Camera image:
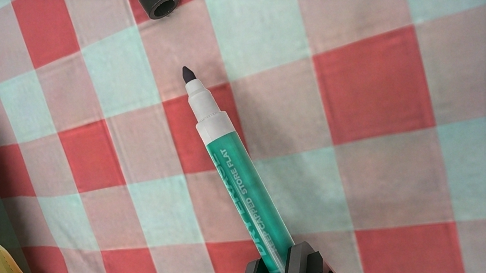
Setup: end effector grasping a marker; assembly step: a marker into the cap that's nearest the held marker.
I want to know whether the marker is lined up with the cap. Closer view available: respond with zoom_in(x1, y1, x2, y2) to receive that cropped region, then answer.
zoom_in(80, 0, 260, 180)
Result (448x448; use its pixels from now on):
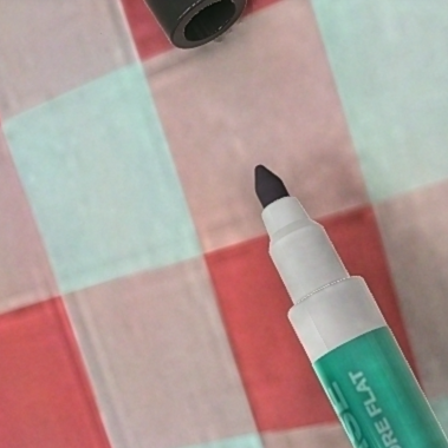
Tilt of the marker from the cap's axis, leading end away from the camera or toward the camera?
away
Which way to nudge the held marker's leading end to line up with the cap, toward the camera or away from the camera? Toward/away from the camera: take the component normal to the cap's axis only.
away
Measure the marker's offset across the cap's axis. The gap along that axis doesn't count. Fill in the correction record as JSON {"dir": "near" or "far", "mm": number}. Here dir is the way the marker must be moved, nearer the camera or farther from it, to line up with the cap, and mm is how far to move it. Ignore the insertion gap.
{"dir": "far", "mm": 5.3}
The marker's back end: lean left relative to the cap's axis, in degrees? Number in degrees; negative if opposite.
6.7
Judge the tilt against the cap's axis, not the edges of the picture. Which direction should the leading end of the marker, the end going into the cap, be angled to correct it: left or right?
left
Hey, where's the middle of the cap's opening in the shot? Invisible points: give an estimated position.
(209, 20)
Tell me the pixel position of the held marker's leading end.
(258, 166)
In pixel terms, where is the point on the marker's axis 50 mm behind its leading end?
(386, 416)
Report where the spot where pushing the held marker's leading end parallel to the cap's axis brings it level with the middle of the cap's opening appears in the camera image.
(167, 33)
